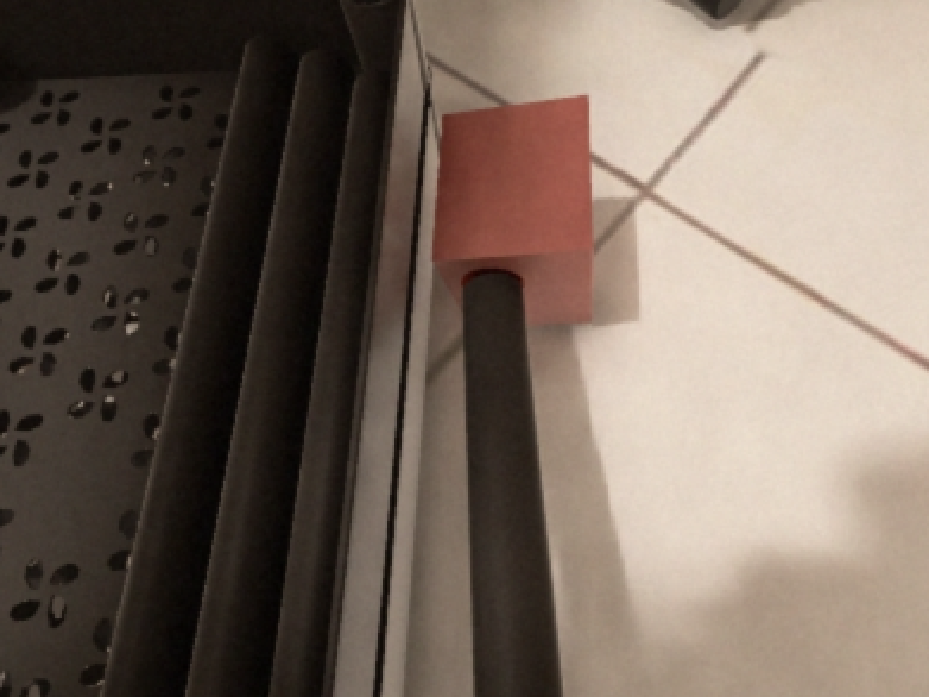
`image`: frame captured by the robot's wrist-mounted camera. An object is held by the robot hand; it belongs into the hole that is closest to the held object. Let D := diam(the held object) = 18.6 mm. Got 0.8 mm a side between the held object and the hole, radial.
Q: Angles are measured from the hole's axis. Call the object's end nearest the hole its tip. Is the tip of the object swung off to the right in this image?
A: No.
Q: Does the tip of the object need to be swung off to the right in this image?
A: Yes.
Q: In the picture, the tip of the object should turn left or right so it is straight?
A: right
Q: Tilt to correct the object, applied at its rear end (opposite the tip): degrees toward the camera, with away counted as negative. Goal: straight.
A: -12°
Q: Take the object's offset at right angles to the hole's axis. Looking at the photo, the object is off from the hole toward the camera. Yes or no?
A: Yes
